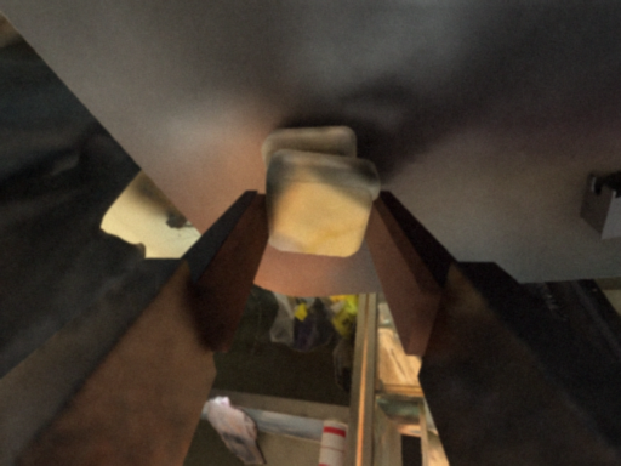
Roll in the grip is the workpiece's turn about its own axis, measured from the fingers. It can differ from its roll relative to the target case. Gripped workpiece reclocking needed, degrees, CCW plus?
+7°
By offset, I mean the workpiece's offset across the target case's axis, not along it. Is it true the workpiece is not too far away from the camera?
Yes
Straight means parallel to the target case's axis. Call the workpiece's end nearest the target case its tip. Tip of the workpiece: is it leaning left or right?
Left.
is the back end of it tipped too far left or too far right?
right
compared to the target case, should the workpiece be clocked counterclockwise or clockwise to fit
counterclockwise
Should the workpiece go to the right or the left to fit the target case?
It should go to the left.
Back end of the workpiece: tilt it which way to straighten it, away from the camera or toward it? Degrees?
Away from the camera, 4°
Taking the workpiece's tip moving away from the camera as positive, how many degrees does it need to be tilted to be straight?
-4°
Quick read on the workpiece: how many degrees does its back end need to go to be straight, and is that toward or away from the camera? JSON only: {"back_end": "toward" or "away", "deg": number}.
{"back_end": "away", "deg": 4}
